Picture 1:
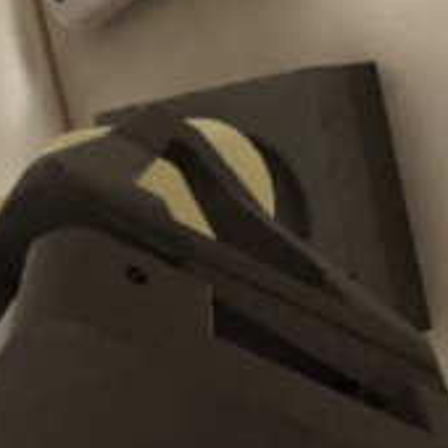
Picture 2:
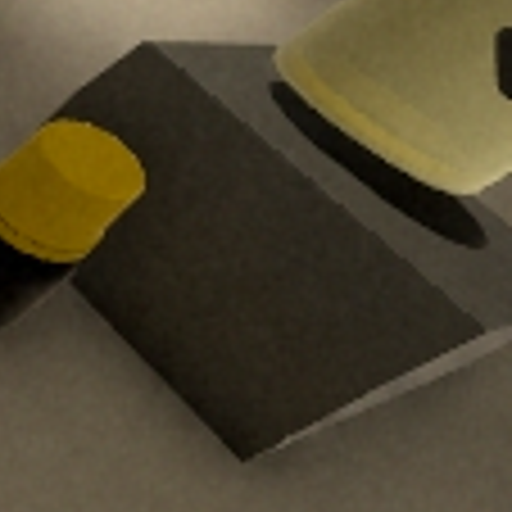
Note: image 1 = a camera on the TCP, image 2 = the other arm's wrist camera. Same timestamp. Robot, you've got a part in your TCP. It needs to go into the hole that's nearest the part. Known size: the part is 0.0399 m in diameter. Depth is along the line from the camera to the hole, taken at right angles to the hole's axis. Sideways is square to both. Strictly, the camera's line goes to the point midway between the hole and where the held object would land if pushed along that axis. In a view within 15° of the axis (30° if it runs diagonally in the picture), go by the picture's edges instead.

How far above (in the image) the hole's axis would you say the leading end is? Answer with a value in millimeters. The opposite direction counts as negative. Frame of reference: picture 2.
6.6
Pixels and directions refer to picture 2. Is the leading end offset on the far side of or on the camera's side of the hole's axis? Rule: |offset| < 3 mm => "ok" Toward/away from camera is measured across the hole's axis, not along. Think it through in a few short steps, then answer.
Picture 2: leading end at (364, 122), hole at (374, 160)
Picture 1: leading end at (209, 197), hole at (232, 217)
Let g be the gap along the axis, d the offset away from picture 2's camera, and s the offset downward in picture 2
s ≈ -6.6 mm
In picture 2 it looks 4.7 mm out along the axis: 0.97 g + 0.23 d = 4.7
In picture 1 it looks 4.1 mm out along the axis: 0.56 g - 0.83 d + 0.03 s = 4.1
Solving: g = 5.2 mm, d = -1.6 mm
Answer: ok
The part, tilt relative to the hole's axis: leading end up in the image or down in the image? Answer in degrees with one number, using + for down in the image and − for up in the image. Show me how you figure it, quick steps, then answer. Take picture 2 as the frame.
Leading end at (364, 122)
20 mm back along its center line: (454, 61)
If it were straight, that would be at (457, 63)
The difference has a component of 3.0 px up in the image
At about 6.42 px/mm, that's 3.0 / 6.42 = 0.5 mm
Its rear end leans asin(0.5 / 20) = 1° that way, so its leading end points down in the image
Answer: 1
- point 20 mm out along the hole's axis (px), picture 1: (187, 233)
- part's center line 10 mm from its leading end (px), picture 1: (186, 202)
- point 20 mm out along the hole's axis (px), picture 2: (468, 102)
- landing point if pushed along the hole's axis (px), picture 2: (341, 136)
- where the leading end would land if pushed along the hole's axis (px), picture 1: (220, 194)
